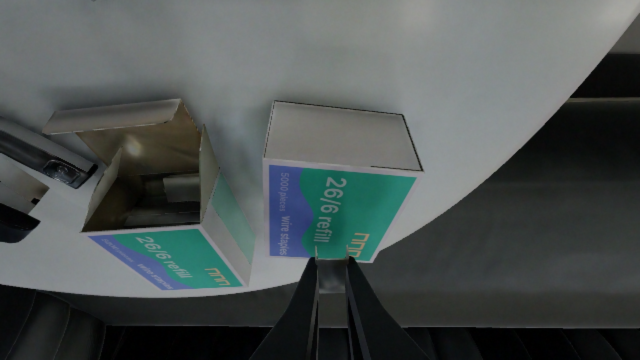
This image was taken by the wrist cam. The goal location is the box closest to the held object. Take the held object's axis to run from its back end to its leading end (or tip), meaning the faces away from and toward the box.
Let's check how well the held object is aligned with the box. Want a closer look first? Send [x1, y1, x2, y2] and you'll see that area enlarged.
[220, 10, 520, 310]
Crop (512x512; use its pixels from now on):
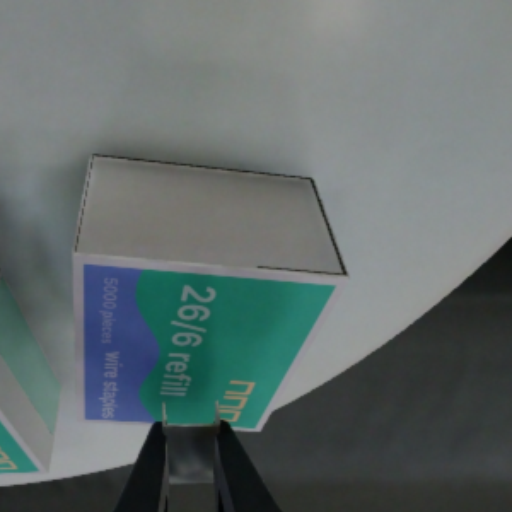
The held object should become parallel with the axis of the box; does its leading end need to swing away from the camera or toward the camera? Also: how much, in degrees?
2° toward
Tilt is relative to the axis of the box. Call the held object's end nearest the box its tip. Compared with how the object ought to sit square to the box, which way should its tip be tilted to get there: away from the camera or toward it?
Toward it
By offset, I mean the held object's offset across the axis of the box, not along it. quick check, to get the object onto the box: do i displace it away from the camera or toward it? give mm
toward the camera, 14 mm
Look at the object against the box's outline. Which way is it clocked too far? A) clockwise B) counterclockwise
B
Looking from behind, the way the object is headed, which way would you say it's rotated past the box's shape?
Counterclockwise.
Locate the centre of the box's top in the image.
(188, 364)
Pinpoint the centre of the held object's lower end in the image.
(190, 433)
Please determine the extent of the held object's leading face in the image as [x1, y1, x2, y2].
[162, 400, 218, 461]
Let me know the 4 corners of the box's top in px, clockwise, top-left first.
(70, 252), (353, 277), (260, 432), (75, 422)
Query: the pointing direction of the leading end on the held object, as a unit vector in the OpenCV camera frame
[-0.01, -0.72, 0.70]
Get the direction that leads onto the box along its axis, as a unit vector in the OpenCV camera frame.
[-0.01, -0.74, 0.67]
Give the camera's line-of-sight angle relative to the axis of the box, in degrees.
57
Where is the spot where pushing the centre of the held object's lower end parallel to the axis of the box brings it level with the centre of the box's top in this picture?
(188, 395)
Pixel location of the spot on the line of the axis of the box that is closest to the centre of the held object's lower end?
(189, 404)
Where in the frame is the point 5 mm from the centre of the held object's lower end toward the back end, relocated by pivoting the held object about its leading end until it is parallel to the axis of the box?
(191, 453)
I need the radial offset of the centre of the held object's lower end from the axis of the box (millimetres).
14
